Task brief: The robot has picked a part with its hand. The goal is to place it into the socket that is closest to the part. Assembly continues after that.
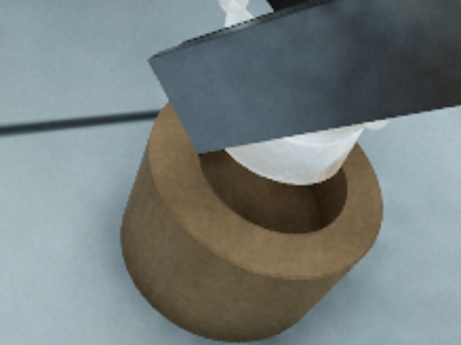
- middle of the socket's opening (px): [277, 165]
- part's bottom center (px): [279, 132]
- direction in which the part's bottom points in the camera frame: [-0.39, 0.69, 0.61]
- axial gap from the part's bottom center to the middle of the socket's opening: 9.5 mm
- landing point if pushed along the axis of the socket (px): [266, 153]
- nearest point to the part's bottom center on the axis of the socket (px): [290, 144]
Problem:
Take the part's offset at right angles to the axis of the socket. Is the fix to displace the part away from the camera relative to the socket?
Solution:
No
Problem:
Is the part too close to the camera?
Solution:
No.
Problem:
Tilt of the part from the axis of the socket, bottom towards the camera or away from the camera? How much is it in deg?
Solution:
towards, 4°
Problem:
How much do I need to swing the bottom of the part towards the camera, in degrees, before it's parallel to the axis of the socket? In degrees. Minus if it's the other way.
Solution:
-4
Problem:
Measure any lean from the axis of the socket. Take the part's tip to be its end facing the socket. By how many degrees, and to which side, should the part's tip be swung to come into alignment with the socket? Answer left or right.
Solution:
5 degrees, left
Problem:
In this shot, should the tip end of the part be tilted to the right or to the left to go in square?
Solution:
It should be tilted to the left.
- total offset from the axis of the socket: 4.7 mm
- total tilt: 6°
